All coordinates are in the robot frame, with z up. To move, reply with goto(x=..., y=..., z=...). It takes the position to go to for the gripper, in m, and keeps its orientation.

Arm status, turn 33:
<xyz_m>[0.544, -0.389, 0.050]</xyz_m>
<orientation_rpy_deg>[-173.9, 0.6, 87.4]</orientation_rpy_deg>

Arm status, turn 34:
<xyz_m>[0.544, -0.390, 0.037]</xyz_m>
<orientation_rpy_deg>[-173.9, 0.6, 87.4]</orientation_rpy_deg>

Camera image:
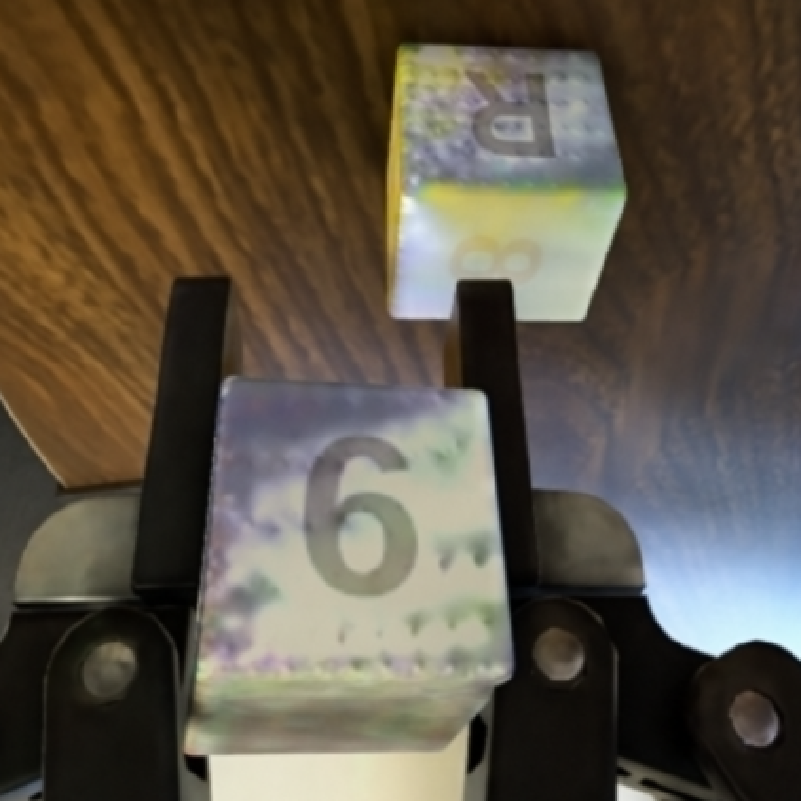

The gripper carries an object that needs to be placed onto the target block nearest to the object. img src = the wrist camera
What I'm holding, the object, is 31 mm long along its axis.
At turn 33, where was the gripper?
[0.544, -0.389, 0.050]
